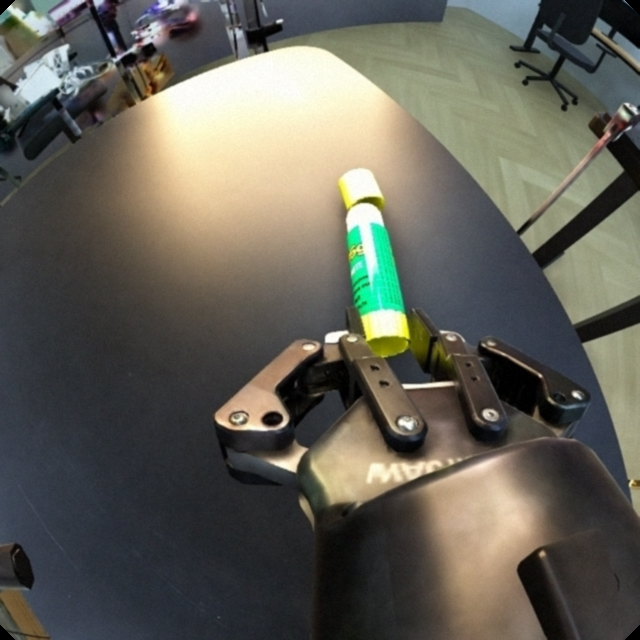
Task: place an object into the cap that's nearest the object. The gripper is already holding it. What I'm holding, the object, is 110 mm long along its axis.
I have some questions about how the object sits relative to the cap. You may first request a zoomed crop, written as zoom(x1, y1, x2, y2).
zoom(280, 180, 440, 340)
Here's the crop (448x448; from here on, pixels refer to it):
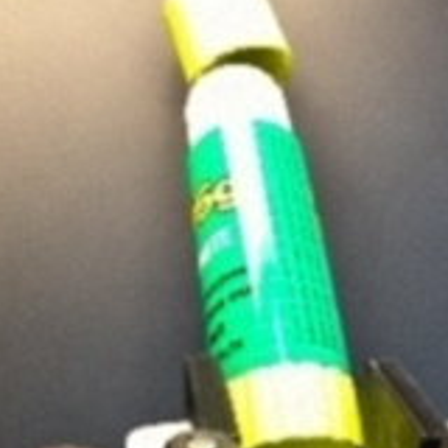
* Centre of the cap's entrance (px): (242,78)
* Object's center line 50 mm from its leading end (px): (258,237)
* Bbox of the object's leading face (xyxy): [188, 63, 277, 130]
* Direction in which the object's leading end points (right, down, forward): [-0.03, -0.87, 0.49]
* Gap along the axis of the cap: 5.6 mm
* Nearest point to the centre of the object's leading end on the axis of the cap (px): (248,93)
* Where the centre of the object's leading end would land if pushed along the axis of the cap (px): (227,82)
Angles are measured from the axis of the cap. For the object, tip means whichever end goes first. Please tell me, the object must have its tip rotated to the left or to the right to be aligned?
To the left.
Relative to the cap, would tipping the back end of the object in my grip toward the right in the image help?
Yes
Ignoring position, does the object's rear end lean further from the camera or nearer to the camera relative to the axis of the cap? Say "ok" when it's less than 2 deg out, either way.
Nearer
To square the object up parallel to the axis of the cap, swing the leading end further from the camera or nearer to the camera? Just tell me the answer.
Nearer
